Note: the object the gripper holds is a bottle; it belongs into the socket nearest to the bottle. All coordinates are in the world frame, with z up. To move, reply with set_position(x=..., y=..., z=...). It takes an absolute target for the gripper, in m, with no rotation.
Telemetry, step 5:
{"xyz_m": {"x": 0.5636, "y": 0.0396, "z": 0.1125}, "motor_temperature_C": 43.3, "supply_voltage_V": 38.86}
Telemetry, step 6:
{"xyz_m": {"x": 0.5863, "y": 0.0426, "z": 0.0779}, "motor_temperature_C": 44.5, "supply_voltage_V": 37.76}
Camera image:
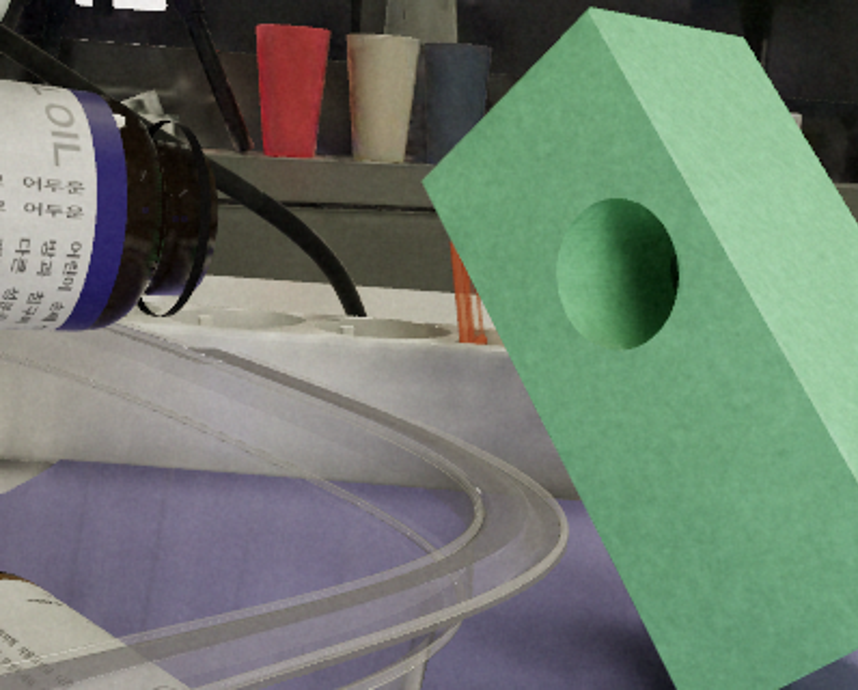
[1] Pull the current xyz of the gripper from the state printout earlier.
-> {"x": 0.5863, "y": 0.0426, "z": 0.0779}
